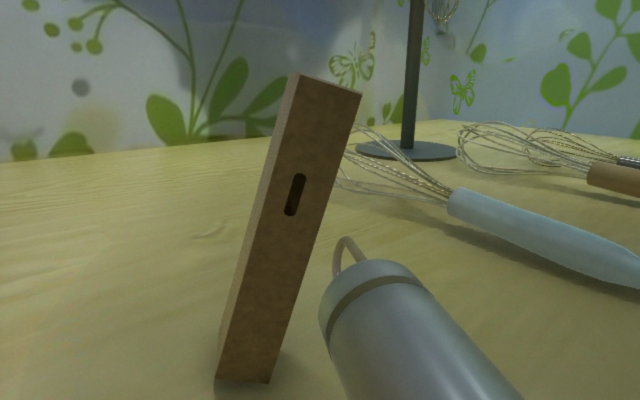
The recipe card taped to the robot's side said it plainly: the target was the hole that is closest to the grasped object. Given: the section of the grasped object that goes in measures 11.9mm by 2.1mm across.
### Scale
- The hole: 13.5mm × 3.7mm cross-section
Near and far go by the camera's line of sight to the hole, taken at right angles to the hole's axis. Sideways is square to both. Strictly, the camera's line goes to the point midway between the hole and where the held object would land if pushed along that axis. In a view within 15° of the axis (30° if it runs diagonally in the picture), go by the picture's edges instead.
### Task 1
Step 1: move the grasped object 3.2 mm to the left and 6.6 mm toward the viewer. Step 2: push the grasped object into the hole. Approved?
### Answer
No. Tilt the grasped object's back end 3° toward the viewer, pivoting on its leading end. Twist it 6° clockwise, as seen from its back end. Then make that move, and guide it straight in.
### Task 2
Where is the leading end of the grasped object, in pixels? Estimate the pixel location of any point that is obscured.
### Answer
(336, 251)
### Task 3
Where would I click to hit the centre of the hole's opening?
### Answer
(294, 195)
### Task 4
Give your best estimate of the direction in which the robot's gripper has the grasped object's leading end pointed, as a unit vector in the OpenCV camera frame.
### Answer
[-0.23, -0.33, 0.92]
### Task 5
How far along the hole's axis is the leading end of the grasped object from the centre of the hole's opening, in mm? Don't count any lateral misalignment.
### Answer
29.7 mm
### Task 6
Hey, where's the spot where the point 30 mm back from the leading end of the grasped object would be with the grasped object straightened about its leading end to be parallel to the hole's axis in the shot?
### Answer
(381, 333)
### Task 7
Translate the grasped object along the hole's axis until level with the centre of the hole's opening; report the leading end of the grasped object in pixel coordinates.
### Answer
(313, 208)
